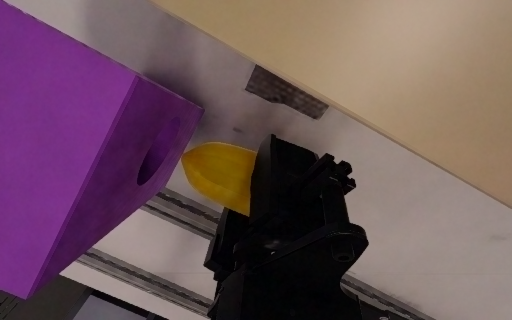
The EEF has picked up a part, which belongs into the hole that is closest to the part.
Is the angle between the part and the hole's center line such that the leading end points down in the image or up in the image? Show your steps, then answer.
Leading end at (181, 156)
30 mm back along its center line: (239, 178)
If it were straight, that would be at (238, 186)
The difference has a component of 7.9 px up in the image
At about 2.06 px/mm, that's 7.9 / 2.06 = 3.8 mm
Its back end leans asin(3.8 / 30) = 7° that way, so its leading end points down in the image
Answer: Down
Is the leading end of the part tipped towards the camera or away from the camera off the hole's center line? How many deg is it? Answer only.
Towards, 10°
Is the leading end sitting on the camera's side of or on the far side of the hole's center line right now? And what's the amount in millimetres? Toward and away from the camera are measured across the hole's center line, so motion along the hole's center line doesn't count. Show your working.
Leading end at (181, 156), hole at (160, 150)
Gap along the axis ≈ 8.7 mm
Pushed straight in, it lands at (164, 147)
Its miss has a component of 1.5 px away from the camera
Scale that way ≈ 0.5 px/mm
Offset = 1.5 / 0.5 = 3.0 mm
Answer: Far side, 3.0 mm
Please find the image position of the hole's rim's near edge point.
(150, 146)
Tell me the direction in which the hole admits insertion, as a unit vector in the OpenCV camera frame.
[-0.87, -0.47, -0.13]
